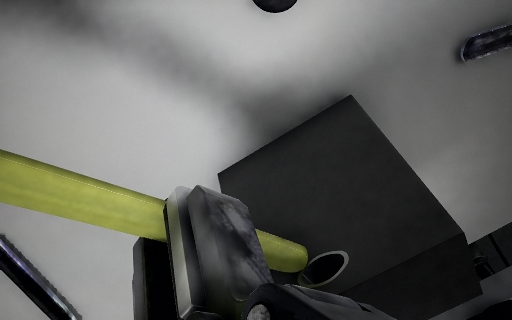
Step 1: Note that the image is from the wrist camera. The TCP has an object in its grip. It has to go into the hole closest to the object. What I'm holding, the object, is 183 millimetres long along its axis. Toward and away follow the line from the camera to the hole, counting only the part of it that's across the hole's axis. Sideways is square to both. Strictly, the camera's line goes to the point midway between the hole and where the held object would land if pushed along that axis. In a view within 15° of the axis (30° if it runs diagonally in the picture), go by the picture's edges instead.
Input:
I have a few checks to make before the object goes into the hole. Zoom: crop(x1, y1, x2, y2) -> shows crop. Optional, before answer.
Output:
crop(230, 180, 370, 320)
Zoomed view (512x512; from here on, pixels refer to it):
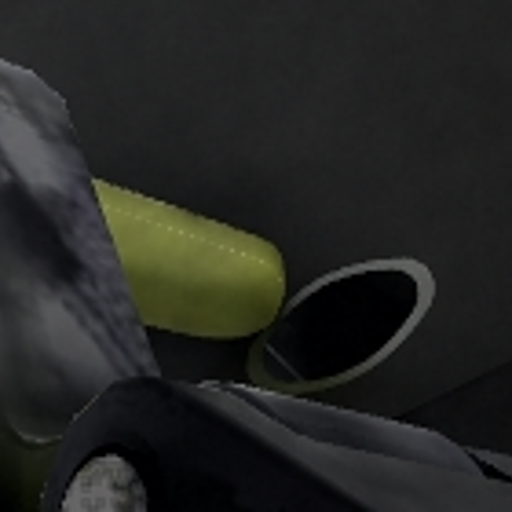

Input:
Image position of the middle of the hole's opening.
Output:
[338, 325]

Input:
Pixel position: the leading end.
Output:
[258, 296]

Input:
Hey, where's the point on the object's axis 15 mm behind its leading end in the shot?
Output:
[144, 263]

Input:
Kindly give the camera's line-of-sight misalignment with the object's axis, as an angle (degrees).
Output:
46 degrees

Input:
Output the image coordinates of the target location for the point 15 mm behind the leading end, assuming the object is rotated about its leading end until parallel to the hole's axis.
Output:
[190, 222]

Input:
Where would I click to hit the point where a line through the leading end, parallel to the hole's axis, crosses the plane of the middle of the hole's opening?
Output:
[266, 305]

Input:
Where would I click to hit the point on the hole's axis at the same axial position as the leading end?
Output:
[330, 316]

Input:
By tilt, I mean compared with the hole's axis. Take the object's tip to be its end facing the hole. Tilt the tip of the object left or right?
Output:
Left

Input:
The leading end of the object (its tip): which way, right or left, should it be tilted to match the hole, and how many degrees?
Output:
Left, 22°

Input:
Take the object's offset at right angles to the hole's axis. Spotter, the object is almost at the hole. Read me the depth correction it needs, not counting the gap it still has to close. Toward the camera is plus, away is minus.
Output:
+7.1 mm

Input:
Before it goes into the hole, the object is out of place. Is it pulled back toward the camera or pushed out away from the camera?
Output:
Pushed out

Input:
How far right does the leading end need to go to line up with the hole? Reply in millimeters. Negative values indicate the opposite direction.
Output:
3.8

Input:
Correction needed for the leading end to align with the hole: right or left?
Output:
Right

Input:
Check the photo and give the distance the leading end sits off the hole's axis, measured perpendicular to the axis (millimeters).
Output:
8.1 mm
